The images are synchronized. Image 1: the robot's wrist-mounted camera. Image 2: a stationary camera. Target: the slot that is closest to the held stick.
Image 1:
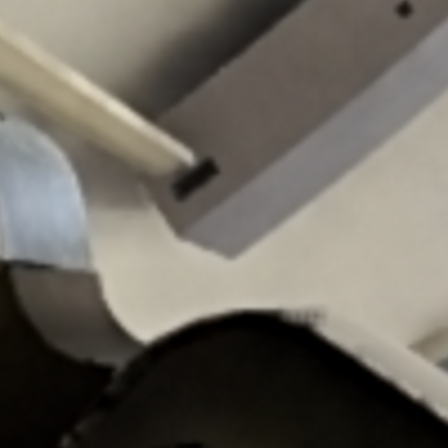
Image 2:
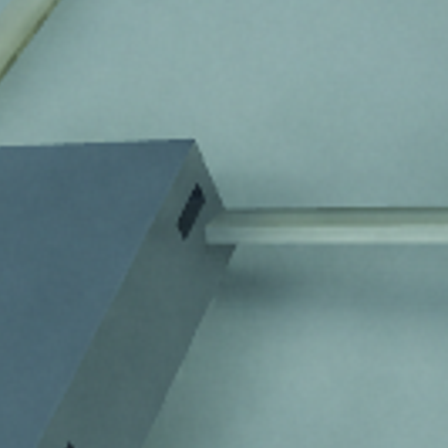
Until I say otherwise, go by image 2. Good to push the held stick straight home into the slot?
No. Twist the held stick 20.8° counterclockwise, as seen from its tail end. Move the held stick 1.8 mm toward the top of the picture and 3.4 mm to the near side. Then slide it straight in.
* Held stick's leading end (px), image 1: [173, 164]
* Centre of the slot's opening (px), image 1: [194, 179]
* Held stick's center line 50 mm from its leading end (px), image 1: [78, 100]
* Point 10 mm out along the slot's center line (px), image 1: [179, 170]
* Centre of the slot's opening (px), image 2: [191, 211]
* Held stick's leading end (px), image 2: [216, 225]
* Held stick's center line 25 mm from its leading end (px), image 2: [401, 225]
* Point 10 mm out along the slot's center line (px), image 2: [262, 210]
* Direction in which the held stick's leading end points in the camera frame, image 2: [-0.85, -0.01, 0.53]
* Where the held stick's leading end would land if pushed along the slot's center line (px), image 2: [203, 225]
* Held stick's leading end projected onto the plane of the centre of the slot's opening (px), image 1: [175, 166]
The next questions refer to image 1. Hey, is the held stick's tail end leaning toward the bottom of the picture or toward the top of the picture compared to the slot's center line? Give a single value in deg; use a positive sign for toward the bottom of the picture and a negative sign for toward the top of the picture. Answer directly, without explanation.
-0.5
